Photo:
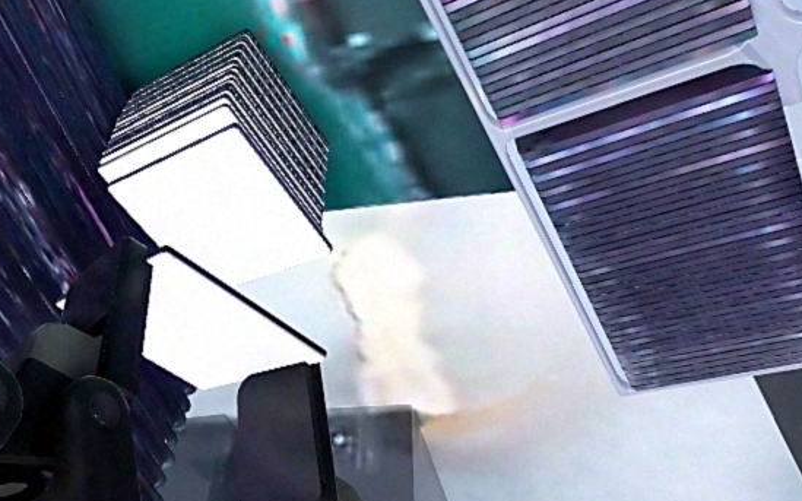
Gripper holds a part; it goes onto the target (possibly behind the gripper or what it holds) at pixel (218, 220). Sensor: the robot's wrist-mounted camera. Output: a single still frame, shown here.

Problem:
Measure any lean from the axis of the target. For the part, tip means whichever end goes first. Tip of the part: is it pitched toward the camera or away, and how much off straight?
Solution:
Toward, 12.2°
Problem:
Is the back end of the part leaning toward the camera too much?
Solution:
No
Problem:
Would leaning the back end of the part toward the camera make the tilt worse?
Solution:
No
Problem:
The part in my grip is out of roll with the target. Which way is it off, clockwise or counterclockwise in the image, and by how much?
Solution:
Counterclockwise, by 10.4°.
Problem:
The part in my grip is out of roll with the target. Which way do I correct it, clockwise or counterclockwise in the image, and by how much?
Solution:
Clockwise, by 10.4°.
